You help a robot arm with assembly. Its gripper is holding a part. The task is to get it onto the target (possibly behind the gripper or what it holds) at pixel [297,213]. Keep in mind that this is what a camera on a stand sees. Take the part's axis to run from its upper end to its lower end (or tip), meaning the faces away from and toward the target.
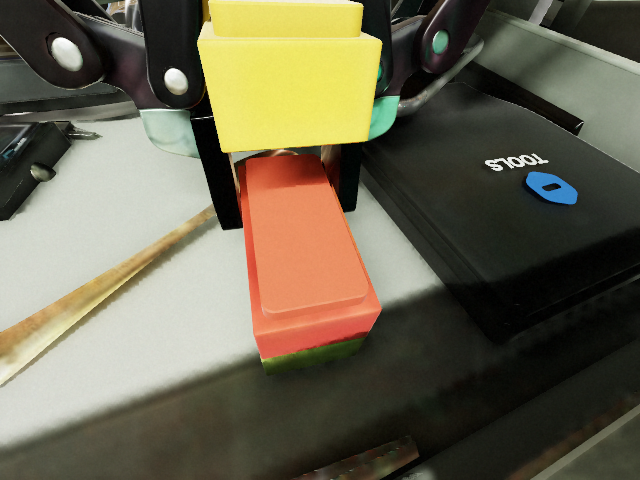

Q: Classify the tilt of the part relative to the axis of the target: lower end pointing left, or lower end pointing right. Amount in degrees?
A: 2° right
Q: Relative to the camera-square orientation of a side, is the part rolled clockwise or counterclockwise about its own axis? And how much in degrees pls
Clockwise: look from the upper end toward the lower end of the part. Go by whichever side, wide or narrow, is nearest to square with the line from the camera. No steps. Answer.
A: 7° counterclockwise
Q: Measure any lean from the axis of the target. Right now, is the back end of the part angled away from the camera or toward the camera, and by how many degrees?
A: Away from the camera, 8 degrees
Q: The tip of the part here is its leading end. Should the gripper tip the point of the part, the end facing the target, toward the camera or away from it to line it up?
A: Away from it
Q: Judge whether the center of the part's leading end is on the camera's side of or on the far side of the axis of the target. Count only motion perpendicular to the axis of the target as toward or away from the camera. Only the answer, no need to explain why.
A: far side
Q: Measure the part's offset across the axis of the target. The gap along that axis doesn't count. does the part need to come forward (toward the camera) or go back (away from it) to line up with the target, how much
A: forward, 26.8 mm
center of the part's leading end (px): (278, 100)
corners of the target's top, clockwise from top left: (242, 157), (319, 152), (375, 294), (260, 315)
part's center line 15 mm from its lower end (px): (274, 38)
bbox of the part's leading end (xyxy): [221, 72, 368, 154]
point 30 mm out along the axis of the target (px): (299, 114)
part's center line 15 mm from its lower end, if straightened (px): (276, 40)
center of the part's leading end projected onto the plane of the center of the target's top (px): (280, 158)
